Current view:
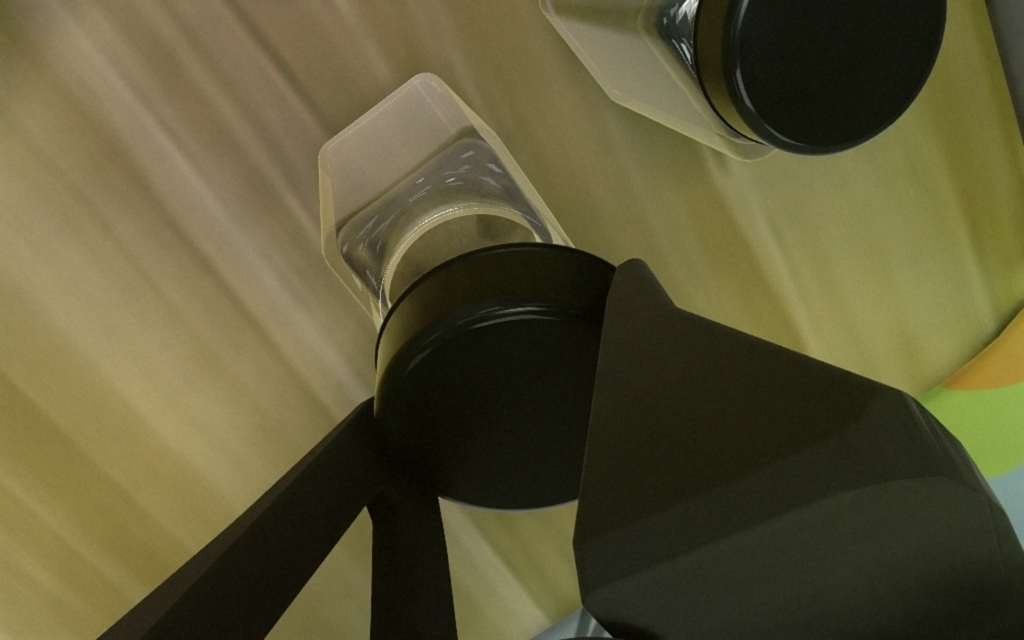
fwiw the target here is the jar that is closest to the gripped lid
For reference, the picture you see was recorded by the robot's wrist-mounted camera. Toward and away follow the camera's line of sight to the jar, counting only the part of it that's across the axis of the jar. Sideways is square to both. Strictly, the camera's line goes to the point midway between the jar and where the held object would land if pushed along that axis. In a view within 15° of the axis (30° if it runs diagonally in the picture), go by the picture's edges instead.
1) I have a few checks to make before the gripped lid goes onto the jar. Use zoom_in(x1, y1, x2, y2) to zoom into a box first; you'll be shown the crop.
zoom_in(240, 80, 770, 610)
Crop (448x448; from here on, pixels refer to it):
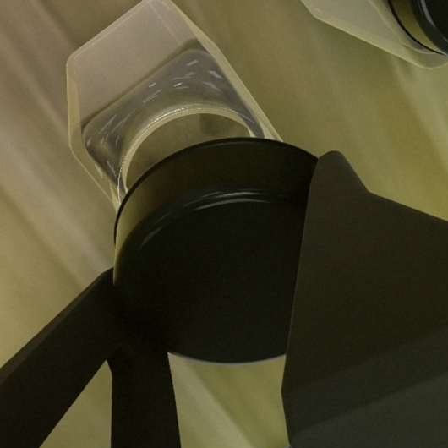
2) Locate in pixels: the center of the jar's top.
[200, 186]
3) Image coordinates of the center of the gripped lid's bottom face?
[235, 235]
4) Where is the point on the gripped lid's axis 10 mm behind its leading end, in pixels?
[240, 274]
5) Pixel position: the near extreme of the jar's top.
[162, 109]
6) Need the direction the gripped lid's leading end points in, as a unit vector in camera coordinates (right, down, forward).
[-0.07, -0.63, 0.77]
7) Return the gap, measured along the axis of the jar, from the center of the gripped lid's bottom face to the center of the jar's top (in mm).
26.0
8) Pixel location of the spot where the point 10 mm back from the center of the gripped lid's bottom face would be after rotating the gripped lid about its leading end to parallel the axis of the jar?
[248, 261]
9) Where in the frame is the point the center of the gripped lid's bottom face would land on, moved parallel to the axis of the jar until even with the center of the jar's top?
[208, 183]
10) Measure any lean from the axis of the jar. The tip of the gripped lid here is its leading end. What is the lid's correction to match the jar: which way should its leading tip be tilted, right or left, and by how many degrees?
Left, 13 degrees
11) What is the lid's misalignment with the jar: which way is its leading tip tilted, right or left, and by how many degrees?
Right, 13 degrees
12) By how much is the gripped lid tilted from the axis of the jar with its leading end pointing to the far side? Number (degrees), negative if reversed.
-12
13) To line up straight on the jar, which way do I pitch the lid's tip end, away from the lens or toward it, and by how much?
Away from the lens, 12°
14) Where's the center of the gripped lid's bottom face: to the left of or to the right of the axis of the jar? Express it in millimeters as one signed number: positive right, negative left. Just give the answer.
1.9
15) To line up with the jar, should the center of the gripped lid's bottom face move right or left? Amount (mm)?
1.9 mm left
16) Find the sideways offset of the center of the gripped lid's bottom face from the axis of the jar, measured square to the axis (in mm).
1.9
